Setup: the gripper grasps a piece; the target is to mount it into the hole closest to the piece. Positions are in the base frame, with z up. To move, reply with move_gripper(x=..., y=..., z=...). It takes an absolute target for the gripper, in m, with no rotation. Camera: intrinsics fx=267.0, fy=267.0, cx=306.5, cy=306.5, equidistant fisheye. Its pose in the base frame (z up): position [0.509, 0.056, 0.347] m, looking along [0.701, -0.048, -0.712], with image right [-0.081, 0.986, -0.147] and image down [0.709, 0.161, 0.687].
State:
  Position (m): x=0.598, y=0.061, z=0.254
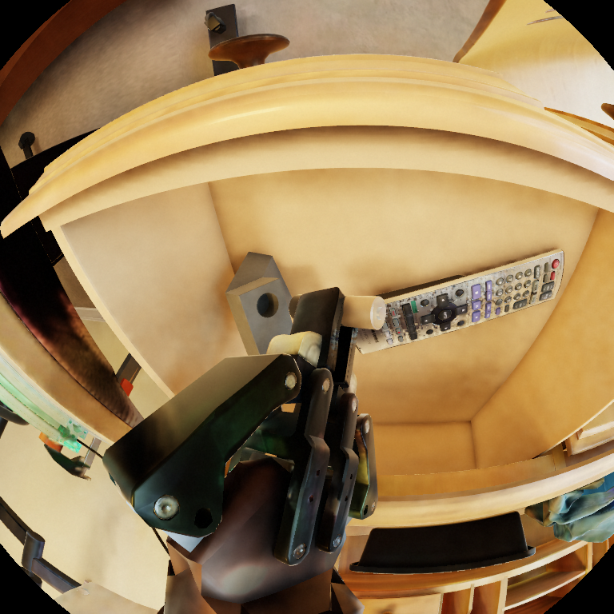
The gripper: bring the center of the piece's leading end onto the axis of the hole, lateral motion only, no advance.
move_gripper(x=0.598, y=0.058, z=0.257)
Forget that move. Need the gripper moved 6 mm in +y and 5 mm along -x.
move_gripper(x=0.593, y=0.067, z=0.254)
